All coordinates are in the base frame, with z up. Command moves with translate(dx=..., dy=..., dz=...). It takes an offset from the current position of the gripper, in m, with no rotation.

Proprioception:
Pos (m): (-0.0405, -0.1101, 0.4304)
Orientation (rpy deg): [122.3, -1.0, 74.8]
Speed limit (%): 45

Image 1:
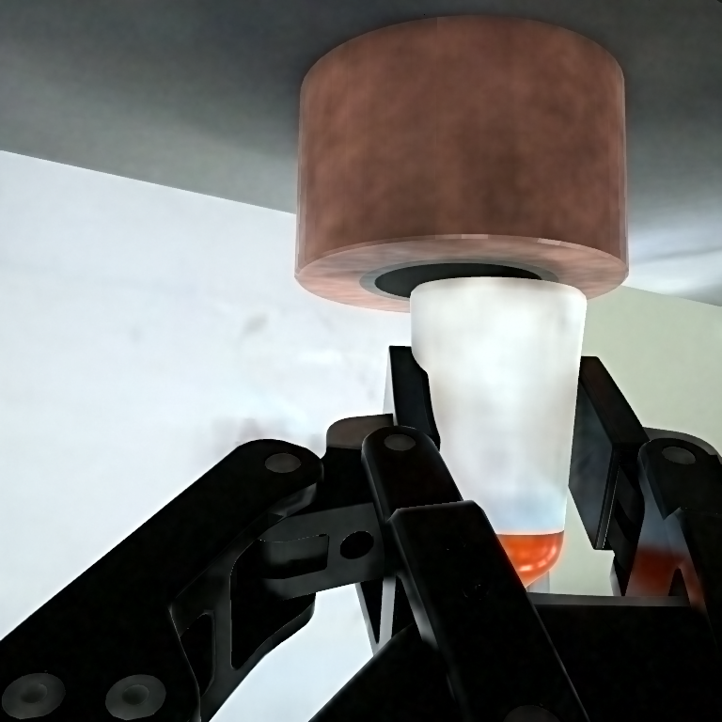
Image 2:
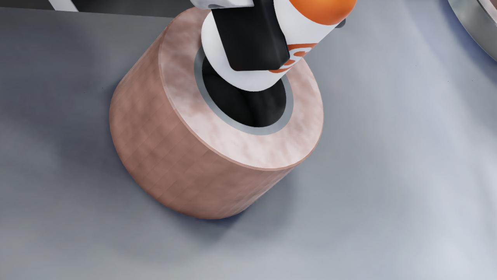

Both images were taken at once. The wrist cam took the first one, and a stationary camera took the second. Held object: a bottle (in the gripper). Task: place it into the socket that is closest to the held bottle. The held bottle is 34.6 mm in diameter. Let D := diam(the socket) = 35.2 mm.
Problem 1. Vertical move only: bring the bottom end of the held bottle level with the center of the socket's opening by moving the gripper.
translate(dx=0.0000, dy=0.0000, dz=-0.0034)

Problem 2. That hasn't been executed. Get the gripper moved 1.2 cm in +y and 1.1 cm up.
translate(dx=0.0000, dy=0.0120, dz=0.0110)
